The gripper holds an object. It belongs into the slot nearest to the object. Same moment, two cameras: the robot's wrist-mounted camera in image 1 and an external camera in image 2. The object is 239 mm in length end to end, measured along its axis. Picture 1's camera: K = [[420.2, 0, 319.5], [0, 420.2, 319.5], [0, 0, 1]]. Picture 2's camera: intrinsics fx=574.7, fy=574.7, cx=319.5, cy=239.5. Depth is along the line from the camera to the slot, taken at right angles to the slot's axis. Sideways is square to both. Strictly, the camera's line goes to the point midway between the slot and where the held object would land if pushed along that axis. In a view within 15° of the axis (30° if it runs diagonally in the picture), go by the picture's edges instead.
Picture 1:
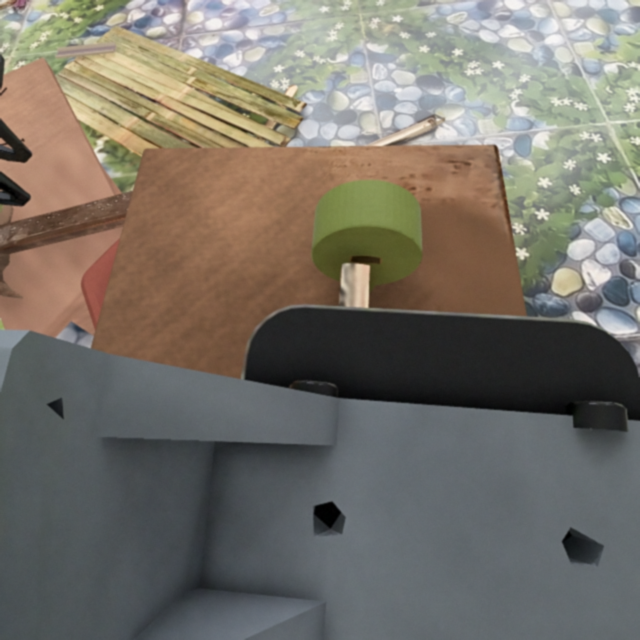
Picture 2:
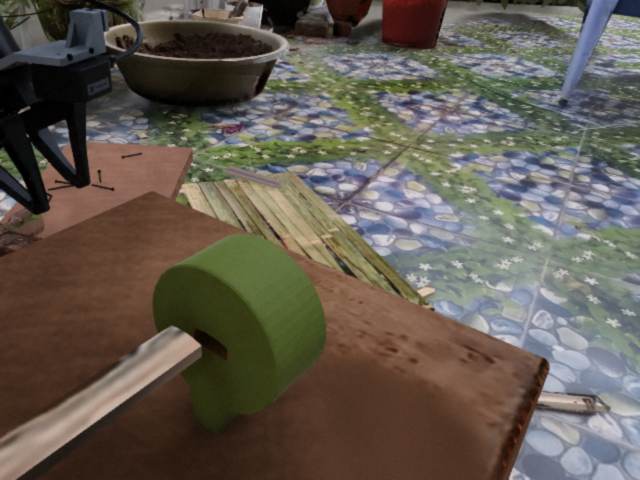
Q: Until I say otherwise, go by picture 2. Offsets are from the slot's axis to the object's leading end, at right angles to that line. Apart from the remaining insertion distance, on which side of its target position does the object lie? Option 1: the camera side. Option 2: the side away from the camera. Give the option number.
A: 2

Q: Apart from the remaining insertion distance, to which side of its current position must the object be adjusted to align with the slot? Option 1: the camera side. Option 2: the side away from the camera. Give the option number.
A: 1

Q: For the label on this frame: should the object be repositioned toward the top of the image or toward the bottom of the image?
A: Bottom

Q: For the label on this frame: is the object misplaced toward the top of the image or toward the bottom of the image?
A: Top
